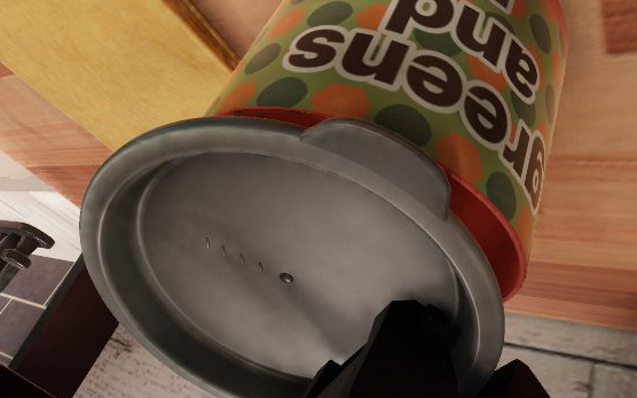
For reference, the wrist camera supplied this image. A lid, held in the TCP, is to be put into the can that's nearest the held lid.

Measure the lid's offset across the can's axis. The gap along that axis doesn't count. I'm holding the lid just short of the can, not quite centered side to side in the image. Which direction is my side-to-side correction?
Rightward.

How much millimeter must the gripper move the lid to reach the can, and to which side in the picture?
4.7 mm to the right

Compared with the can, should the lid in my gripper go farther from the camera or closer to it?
It should go farther from the camera.

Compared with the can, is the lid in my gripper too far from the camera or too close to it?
It's too close to the camera.

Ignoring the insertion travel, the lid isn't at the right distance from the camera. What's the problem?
It's too close to the camera.

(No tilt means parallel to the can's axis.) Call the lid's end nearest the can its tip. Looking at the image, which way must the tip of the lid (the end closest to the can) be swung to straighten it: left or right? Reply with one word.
right

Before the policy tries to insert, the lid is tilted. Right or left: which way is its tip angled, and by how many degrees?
Left, 2 degrees

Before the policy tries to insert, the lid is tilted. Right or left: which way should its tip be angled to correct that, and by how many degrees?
Right, 2 degrees

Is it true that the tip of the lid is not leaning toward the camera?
Yes

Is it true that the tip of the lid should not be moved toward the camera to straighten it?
No

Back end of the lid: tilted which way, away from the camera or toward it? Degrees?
Toward the camera, 21°
